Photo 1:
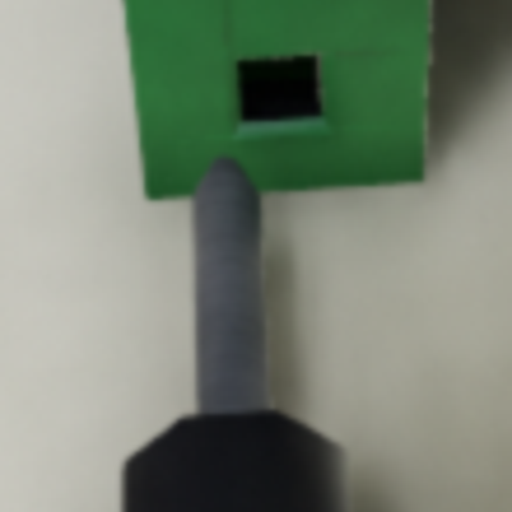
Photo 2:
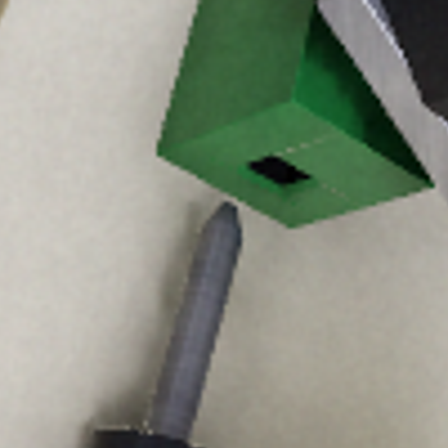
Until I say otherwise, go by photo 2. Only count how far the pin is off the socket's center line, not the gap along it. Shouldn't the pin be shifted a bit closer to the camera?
No
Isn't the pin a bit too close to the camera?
Yes
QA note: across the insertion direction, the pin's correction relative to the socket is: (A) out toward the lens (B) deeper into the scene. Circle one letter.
B
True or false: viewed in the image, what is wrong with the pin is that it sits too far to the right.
False
